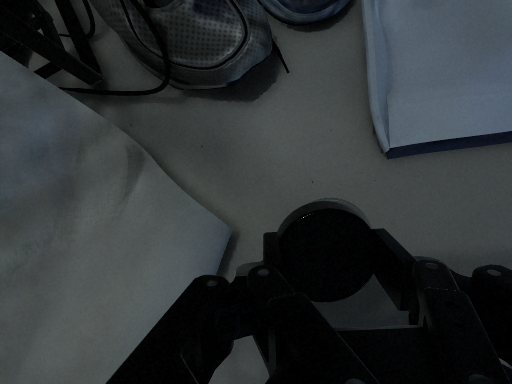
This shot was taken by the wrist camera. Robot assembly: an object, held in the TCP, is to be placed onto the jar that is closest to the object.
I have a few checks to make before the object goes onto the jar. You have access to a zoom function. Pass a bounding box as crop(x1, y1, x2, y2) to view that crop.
crop(220, 150, 390, 320)
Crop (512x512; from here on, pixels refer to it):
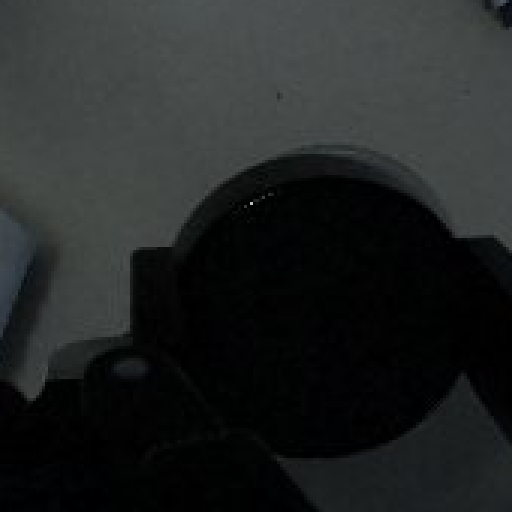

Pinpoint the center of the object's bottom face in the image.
(307,291)

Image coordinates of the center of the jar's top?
(338,269)

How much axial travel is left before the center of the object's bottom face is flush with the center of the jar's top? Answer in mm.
Unclear when looking along the axis: about 0 to 13 mm. A look from the side would settle it.

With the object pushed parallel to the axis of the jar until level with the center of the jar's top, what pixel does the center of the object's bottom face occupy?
(303,286)

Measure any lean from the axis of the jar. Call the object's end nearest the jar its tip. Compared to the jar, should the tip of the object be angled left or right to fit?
Right.

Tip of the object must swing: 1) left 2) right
2

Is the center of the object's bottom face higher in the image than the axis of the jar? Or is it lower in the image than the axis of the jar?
Lower

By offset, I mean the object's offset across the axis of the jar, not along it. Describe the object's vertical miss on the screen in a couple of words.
Too far down

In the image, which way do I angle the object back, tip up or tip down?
Tip down
